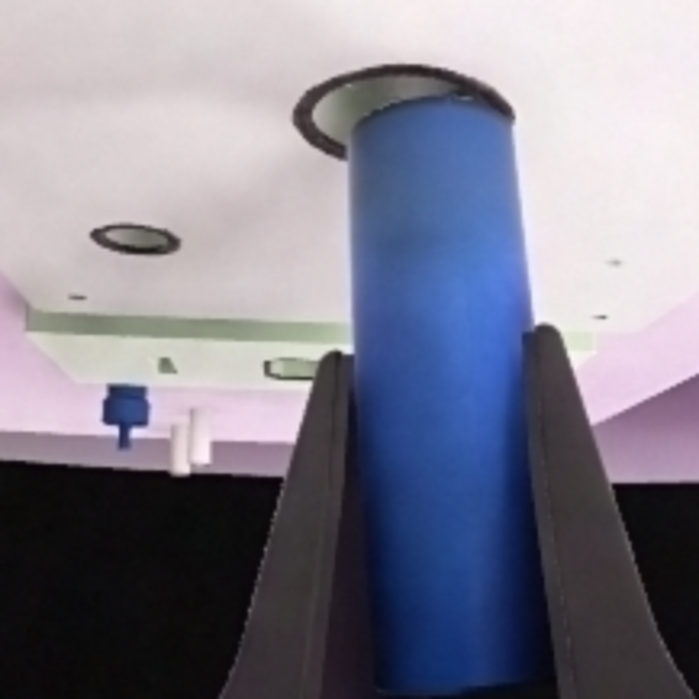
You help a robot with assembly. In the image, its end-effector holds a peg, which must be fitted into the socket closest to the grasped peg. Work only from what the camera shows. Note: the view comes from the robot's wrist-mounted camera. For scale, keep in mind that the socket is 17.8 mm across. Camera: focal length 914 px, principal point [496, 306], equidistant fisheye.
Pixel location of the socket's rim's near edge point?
[402, 75]
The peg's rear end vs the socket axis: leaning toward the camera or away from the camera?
Toward
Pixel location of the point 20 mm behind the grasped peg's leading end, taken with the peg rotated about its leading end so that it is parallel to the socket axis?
[430, 340]
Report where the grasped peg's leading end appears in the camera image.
[430, 137]
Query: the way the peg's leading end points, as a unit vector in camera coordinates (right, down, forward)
[-0.09, -0.94, 0.34]
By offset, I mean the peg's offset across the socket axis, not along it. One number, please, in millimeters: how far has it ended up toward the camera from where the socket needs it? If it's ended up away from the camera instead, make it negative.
+1.9 mm
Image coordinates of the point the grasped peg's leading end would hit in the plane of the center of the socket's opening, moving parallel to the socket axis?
[430, 112]
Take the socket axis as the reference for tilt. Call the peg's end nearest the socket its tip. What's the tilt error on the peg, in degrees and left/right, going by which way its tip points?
3° left
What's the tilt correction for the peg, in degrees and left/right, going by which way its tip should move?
3° right
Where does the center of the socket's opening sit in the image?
[403, 122]
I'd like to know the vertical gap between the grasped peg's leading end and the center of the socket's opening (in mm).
2.7 mm
